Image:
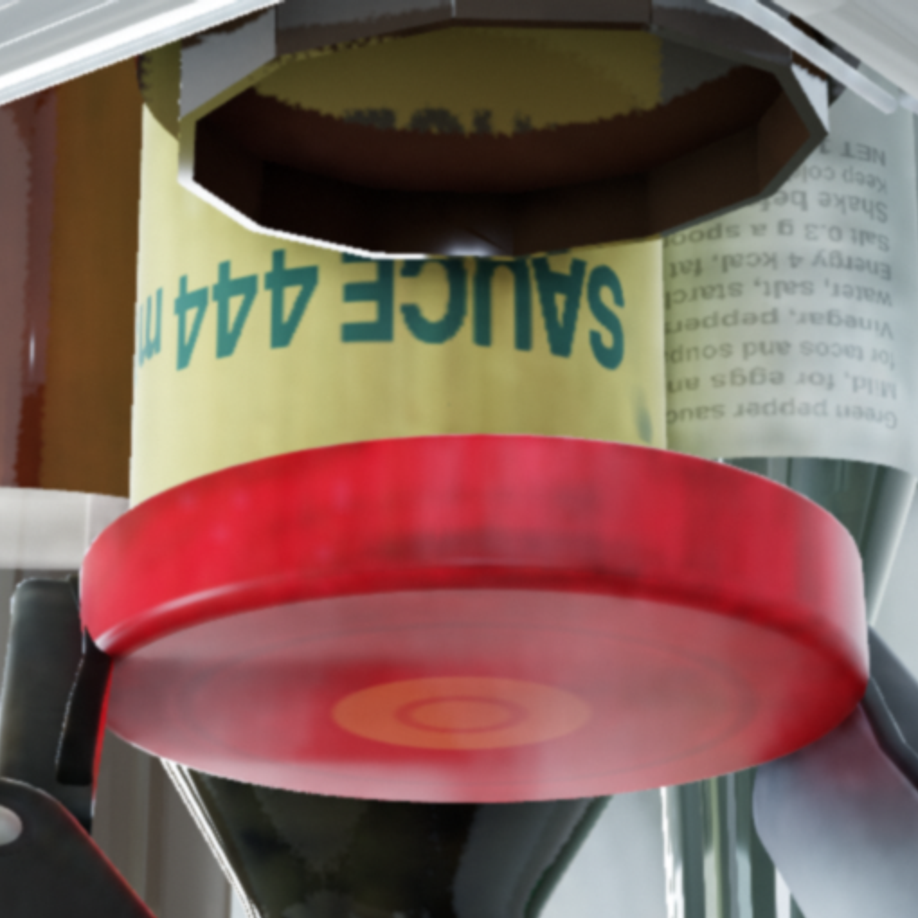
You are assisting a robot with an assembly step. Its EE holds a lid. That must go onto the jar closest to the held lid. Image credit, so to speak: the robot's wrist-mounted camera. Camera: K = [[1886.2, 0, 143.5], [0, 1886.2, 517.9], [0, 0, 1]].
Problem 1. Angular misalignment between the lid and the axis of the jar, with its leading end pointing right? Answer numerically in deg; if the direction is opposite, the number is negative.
-1

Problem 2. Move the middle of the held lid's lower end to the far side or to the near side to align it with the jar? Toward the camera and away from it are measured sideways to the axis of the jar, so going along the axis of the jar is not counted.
far side

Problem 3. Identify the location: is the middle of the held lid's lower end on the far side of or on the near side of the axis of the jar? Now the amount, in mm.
3.6 mm to the near side

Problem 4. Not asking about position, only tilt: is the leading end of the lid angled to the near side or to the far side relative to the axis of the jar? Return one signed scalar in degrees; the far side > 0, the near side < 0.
12

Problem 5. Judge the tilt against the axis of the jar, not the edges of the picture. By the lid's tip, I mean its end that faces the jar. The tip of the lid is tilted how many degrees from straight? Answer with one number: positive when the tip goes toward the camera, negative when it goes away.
-12°

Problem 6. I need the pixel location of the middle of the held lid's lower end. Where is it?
x=457, y=589

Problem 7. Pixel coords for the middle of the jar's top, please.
x=488, y=162

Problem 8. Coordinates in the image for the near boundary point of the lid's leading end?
x=451, y=430

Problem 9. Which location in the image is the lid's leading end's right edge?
x=855, y=583

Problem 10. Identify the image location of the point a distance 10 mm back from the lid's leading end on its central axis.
x=460, y=703

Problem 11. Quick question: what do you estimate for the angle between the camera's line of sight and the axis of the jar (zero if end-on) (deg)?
69

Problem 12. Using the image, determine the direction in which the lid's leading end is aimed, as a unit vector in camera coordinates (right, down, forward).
[0.04, -0.93, 0.38]

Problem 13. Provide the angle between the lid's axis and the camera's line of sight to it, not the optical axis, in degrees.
70

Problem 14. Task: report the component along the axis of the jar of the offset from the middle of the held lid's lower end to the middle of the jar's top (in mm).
39.3

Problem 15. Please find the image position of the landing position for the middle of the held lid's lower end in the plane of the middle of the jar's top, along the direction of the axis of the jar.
x=454, y=148

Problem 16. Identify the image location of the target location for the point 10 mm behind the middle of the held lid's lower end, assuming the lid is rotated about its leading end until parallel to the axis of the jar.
x=458, y=708
